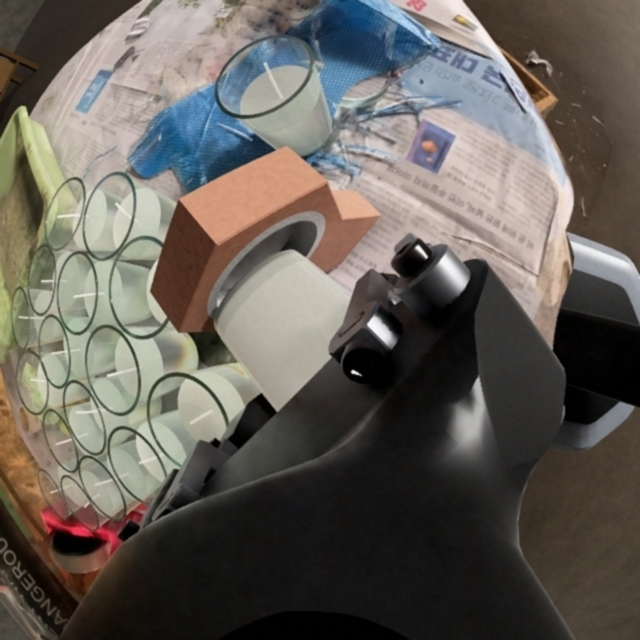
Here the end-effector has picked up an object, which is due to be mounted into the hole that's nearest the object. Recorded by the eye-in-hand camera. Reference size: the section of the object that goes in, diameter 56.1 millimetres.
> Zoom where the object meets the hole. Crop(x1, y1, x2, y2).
crop(160, 180, 370, 390)
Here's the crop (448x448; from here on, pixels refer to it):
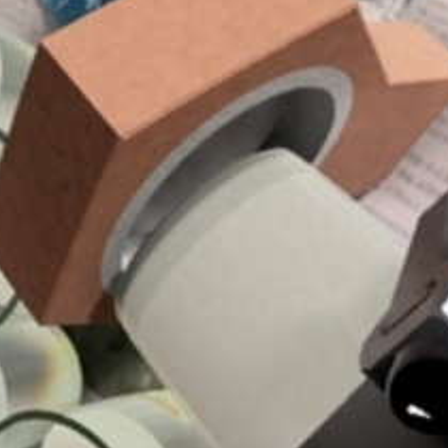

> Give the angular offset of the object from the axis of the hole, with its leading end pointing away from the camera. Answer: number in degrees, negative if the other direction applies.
-1

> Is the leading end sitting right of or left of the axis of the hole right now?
Left

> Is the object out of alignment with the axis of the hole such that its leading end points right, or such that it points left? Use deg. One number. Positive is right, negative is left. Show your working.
Leading end at (204, 234)
30 mm back along its center line: (296, 331)
If it were straight, that would be at (292, 335)
The difference has a component of 5.4 px right
At about 4.68 px/mm, that's 5.4 / 4.68 = 1.2 mm
Its rear end leans asin(1.2 / 30) = 2° that way, so its leading end points left
=> -2

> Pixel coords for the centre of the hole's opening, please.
(233, 190)

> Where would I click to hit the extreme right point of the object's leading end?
(290, 153)

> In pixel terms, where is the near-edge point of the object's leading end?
(171, 204)

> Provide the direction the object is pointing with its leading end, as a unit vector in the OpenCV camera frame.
[-0.69, -0.71, 0.12]

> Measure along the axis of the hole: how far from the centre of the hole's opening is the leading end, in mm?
2.2 mm

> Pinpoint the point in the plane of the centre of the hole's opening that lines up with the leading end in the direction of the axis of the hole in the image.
(198, 227)
